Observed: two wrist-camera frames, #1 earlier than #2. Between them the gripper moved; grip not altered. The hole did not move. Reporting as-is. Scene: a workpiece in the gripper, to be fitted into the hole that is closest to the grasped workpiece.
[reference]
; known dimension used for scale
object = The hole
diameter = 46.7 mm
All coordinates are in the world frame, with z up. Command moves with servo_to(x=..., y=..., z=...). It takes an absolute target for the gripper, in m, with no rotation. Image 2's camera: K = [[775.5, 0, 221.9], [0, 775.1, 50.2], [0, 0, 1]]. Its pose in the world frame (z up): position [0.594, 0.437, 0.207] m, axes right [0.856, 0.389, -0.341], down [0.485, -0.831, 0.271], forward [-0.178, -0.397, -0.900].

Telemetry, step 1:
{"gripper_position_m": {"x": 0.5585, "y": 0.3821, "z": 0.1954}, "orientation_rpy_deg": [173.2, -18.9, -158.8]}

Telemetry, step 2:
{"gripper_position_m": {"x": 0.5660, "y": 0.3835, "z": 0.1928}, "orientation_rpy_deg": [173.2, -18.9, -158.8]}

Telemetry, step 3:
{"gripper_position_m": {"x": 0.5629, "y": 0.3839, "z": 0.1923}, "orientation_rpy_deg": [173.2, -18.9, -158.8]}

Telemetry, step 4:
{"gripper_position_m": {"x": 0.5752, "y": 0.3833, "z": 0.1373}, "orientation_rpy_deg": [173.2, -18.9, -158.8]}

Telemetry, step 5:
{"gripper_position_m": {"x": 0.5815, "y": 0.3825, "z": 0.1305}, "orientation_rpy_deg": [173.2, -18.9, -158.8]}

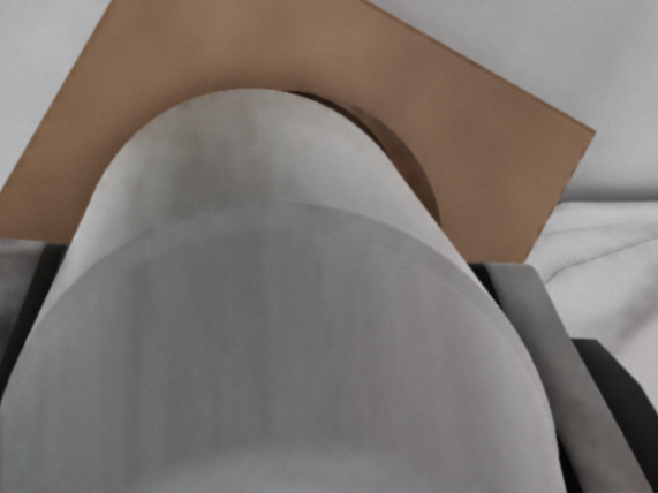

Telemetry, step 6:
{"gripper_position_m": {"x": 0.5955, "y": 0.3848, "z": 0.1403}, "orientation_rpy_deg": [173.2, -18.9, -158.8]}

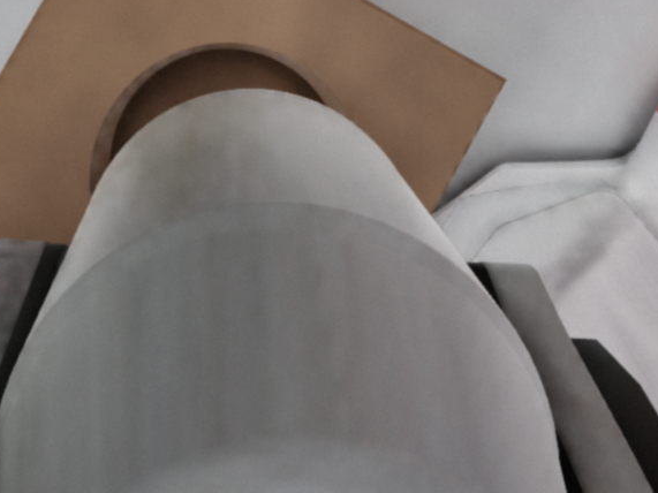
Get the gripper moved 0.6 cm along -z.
servo_to(x=0.5955, y=0.3848, z=0.1343)
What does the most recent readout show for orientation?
[173.2, -18.9, -158.8]
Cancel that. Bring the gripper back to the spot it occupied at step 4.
servo_to(x=0.5752, y=0.3833, z=0.1373)
